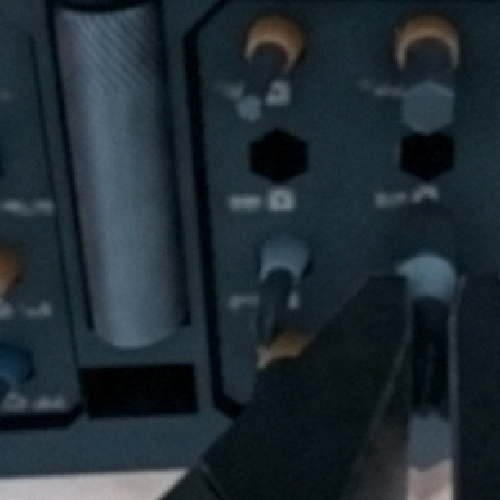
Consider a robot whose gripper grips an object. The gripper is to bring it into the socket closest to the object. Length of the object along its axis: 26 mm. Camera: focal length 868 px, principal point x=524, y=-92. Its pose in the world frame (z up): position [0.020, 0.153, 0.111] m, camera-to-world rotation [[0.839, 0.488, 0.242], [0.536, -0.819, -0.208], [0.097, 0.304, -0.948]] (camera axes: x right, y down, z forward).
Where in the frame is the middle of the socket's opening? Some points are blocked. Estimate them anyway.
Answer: x=427, y=154
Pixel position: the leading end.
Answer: x=426, y=219
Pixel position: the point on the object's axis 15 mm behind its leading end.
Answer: x=425, y=318
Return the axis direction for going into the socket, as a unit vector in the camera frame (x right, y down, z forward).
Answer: [-0.10, -0.30, 0.95]
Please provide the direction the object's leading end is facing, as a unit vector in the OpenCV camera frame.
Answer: [-0.10, -0.32, 0.94]
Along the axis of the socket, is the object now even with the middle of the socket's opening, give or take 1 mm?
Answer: no
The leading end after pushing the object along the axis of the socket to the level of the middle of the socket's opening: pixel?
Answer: x=427, y=174
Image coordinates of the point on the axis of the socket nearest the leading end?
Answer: x=426, y=197
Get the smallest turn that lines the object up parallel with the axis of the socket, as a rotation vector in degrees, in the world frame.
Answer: [-1, -1, 0]
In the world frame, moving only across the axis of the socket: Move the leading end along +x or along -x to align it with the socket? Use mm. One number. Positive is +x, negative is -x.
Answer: -1.5
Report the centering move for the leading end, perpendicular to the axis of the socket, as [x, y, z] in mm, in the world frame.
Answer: [-1.5, 2.5, 0.0]
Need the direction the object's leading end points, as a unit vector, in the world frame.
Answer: [-0.01, 0.01, -1.00]
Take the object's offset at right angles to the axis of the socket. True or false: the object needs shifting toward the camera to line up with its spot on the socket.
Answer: True
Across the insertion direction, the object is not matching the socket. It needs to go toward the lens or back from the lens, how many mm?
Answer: Toward the lens, 3.0 mm.
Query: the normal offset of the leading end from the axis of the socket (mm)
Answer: 3.0
